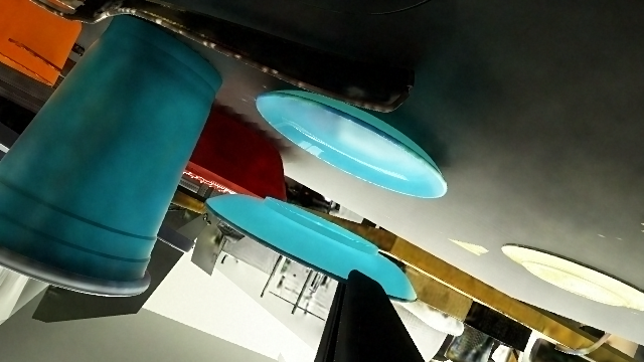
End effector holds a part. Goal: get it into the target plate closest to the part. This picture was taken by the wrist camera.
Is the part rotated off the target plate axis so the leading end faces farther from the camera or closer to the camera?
closer
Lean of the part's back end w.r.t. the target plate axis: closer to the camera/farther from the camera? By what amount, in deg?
farther, 6°
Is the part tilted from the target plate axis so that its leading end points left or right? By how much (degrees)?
left, 2°
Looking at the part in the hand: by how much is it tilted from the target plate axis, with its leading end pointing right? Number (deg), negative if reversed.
-2
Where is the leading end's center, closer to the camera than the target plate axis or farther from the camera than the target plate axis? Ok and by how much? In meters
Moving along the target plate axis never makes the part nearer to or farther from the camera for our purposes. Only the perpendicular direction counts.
closer, 0.0119 m
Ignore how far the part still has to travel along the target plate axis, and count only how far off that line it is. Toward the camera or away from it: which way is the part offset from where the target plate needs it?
Toward
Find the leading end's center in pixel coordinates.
[322, 222]
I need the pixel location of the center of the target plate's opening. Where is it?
[347, 151]
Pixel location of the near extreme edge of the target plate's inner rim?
[359, 124]
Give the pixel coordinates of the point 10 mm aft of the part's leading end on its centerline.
[313, 242]
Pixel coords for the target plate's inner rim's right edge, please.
[436, 195]
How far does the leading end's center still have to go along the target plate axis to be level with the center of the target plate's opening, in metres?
0.0361 m
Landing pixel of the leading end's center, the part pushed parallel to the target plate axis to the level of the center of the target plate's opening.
[358, 150]
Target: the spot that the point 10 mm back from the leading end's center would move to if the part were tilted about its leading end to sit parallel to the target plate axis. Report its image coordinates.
[312, 242]
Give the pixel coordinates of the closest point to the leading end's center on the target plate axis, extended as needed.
[314, 219]
